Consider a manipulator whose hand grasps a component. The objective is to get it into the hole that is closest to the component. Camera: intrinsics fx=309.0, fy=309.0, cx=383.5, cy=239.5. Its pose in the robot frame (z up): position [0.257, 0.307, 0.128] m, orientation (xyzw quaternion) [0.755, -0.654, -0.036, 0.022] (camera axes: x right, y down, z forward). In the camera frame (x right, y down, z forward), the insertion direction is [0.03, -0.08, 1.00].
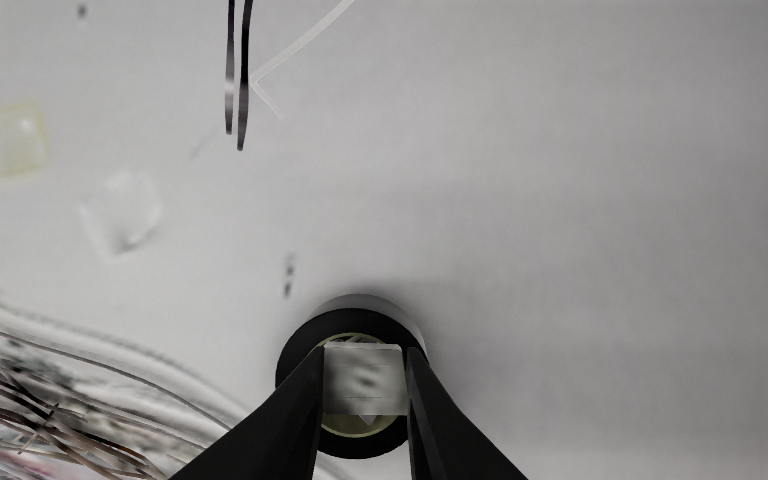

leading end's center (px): (366, 372)
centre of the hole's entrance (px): (353, 385)
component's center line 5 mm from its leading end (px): (366, 377)
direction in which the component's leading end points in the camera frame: [-0.01, 0.13, 0.99]
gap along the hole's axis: 5.1 mm
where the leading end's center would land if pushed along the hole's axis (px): (367, 365)
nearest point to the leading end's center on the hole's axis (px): (351, 394)
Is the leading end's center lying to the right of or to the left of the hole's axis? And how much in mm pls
right, 3.9 mm
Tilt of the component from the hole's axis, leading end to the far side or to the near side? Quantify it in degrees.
far side, 12°
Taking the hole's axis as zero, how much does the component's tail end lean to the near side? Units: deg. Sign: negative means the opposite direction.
12
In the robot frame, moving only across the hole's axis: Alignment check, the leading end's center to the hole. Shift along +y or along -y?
+y
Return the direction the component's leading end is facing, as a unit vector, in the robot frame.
[-0.21, 0.01, -0.98]
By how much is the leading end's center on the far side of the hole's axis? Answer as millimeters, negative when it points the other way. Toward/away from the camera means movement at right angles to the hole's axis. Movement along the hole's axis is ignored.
-8.6
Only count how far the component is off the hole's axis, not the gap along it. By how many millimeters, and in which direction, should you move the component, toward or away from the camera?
8.6 mm away from the camera
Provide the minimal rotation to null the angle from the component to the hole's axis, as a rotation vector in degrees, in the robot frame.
[0, -12, 0]
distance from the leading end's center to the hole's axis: 9.4 mm
